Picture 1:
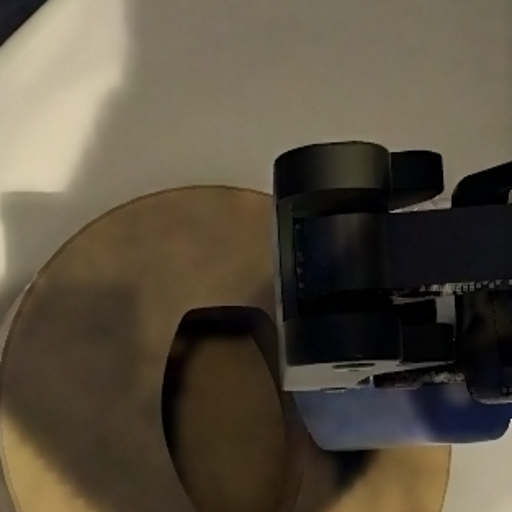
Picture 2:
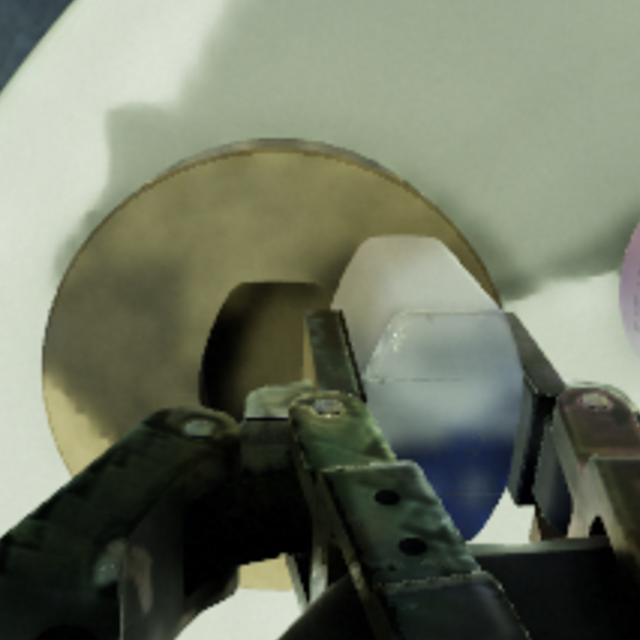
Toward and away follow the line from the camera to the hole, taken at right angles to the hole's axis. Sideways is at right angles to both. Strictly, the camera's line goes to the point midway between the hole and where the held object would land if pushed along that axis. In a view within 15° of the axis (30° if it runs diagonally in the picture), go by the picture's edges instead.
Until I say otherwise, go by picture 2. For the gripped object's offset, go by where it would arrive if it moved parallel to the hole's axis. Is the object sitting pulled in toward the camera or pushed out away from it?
Pulled in toward the camera, 8 mm.
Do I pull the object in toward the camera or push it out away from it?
Push it out away from the camera, 8 mm.
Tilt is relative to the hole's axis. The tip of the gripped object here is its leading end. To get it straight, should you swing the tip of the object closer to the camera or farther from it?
farther
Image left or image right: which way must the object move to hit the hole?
Image left
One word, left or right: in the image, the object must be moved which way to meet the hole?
left
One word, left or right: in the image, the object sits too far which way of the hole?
right
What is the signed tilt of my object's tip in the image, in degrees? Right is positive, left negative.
-2°
